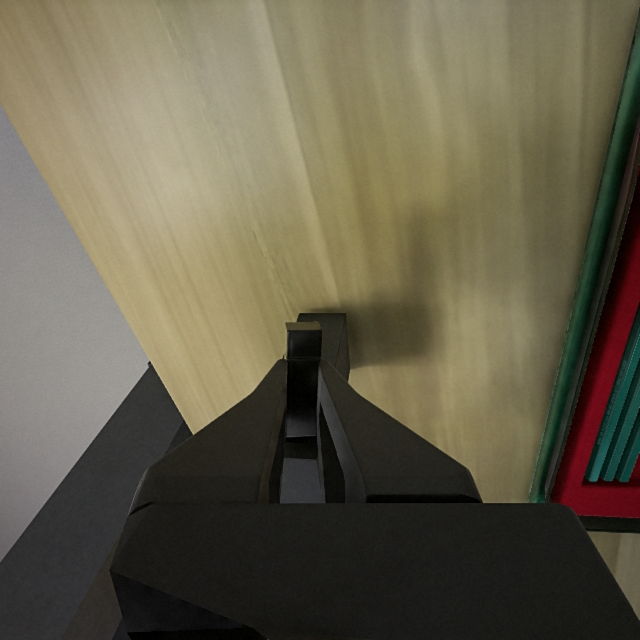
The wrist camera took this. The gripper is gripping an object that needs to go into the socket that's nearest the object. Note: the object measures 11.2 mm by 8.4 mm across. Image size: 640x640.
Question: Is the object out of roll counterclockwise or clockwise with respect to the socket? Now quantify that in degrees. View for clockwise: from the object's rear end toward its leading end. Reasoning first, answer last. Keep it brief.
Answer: Across its leading end, its midline runs from (284, 431) to (316, 429)
Matched to the socket, that would run from (284, 428) to (316, 432)
So it's rolled about 18° counterclockwise
=> counterclockwise, 18 deg
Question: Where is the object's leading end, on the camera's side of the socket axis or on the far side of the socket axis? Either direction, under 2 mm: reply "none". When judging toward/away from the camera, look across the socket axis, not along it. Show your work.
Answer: Leading end at (300, 430), socket at (288, 432)
Gap along the axis ≈ 3.7 mm
Pushed straight in, it lands at (301, 438)
Its miss has a component of 7.5 px towards the camera
Scale that way ≈ 2.05 px/mm
Offset = 7.5 / 2.05 = 3.7 mm
=> camera's side
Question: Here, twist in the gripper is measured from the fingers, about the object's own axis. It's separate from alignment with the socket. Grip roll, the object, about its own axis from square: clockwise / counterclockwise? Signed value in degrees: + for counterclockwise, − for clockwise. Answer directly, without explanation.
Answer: +6
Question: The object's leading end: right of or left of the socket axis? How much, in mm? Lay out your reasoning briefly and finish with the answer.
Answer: Leading end at (300, 430), socket at (288, 432)
Gap along the axis ≈ 3.7 mm
Pushed straight in, it lands at (301, 438)
Its miss has a component of 11.7 px right
Scale that way ≈ 2.83 px/mm
Offset = 11.7 / 2.83 = 4.1 mm
=> right, 4.1 mm
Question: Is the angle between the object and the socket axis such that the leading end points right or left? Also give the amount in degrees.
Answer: left, 9 deg
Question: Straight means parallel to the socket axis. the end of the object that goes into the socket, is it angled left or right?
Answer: left
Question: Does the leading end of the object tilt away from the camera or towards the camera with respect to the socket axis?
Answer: towards
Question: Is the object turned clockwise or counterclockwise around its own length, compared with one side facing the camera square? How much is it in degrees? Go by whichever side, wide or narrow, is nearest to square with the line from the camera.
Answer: counterclockwise, 7 deg
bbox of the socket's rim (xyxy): [269, 423, 307, 443]
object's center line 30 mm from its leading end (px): (302, 350)
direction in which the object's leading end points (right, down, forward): [-0.04, 0.95, 0.32]
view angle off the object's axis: 58 deg
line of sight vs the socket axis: 45 deg
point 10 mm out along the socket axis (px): (285, 412)
